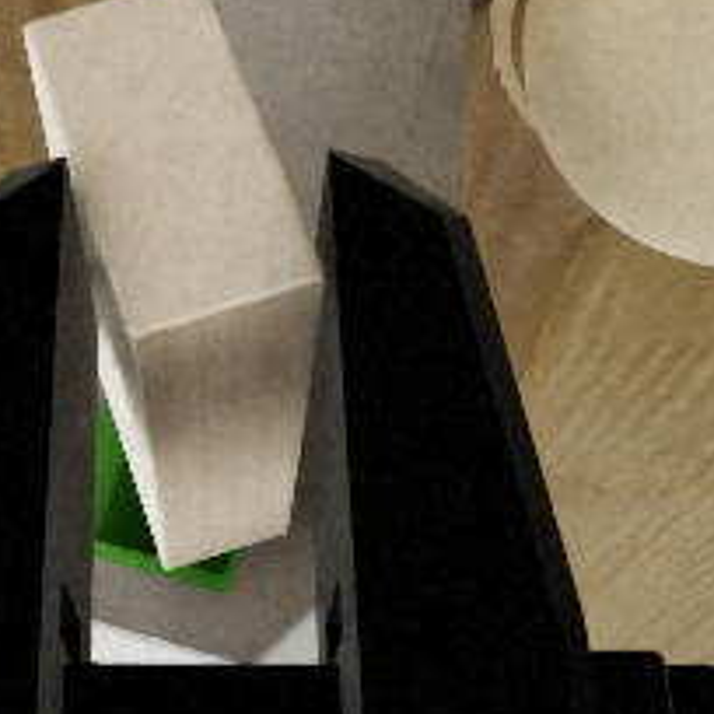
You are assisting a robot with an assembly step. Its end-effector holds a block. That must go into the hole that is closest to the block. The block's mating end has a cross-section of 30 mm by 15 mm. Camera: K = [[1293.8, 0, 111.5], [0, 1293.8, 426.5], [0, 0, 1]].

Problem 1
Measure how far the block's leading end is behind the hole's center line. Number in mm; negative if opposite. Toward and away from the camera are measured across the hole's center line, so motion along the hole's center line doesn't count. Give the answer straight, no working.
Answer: -2.8
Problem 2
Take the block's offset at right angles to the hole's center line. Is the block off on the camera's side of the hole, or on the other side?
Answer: the camera's side
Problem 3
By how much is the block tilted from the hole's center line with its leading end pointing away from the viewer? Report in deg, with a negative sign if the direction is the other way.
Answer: 2.5
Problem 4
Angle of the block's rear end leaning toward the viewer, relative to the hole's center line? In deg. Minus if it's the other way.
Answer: 2.5
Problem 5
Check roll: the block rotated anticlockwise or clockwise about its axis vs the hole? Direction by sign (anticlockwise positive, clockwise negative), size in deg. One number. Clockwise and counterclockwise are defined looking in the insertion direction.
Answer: 35.3
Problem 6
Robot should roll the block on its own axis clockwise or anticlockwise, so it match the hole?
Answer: clockwise
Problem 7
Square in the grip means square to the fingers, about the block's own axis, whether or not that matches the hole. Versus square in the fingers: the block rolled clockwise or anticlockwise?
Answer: anticlockwise
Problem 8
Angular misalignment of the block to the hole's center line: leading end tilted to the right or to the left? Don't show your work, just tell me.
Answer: left
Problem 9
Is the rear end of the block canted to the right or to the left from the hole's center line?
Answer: right
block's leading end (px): (186, 437)
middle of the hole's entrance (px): (189, 424)
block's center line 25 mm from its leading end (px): (180, 344)
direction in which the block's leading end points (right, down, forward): [0.08, 0.38, 0.92]
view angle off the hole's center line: 24.9°
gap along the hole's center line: 2.6 mm
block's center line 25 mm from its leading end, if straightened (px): (165, 337)
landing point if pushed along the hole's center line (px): (188, 446)
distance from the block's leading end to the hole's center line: 2.9 mm
